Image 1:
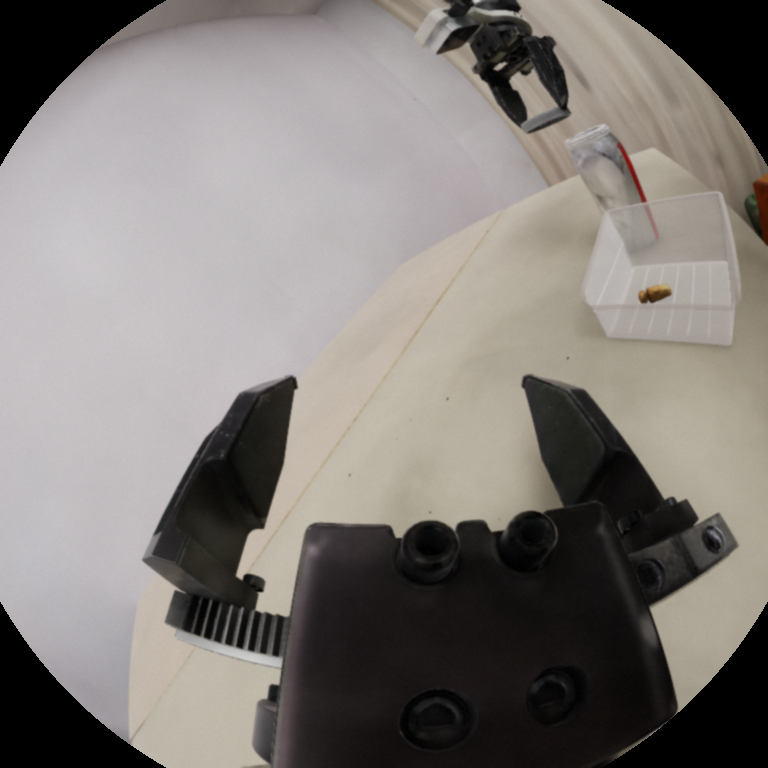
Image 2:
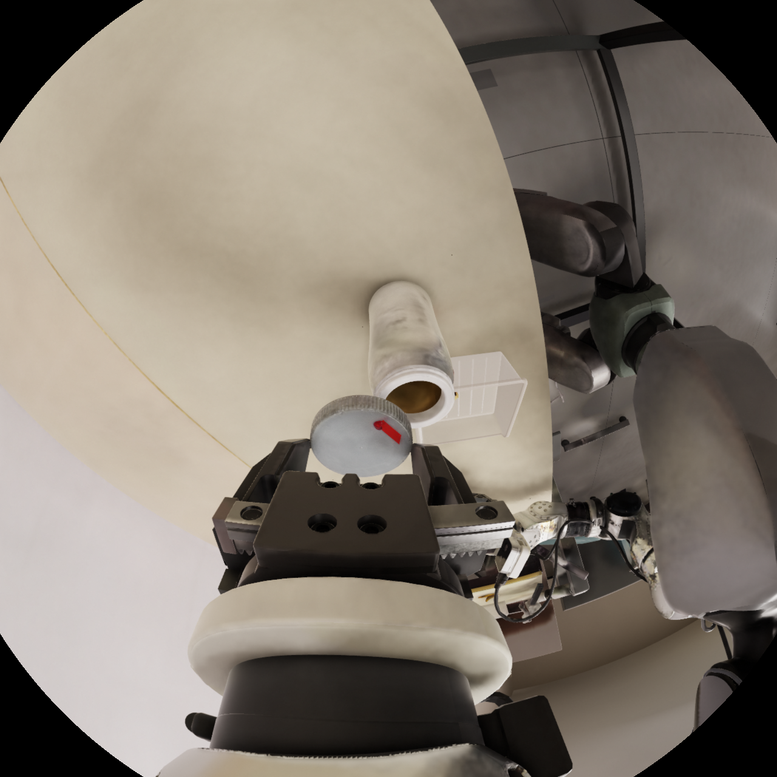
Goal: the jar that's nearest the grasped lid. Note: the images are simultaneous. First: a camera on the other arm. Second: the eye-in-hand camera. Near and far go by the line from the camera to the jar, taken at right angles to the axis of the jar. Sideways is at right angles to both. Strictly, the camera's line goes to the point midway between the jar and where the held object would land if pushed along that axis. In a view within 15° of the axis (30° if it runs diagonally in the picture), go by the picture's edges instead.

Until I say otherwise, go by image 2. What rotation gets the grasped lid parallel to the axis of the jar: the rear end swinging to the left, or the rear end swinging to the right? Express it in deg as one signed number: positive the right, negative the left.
-1
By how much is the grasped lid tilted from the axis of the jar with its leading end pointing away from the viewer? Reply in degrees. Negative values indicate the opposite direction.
+6
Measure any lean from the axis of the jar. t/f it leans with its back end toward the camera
true
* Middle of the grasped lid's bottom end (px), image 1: (548, 124)
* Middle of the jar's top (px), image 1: (584, 132)
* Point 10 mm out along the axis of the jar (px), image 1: (578, 122)
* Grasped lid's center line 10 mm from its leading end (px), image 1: (542, 114)
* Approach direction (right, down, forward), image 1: [0.63, 0.67, 0.38]
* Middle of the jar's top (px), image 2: (415, 404)
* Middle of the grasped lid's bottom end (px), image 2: (361, 433)
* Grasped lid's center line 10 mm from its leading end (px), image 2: (361, 448)
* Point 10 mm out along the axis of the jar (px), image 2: (417, 417)
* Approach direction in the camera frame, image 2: [-0.05, -0.68, 0.73]
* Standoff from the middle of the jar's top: 20.0 mm
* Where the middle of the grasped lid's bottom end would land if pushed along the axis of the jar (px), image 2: (361, 405)
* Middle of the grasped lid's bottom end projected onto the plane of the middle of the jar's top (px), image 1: (560, 142)
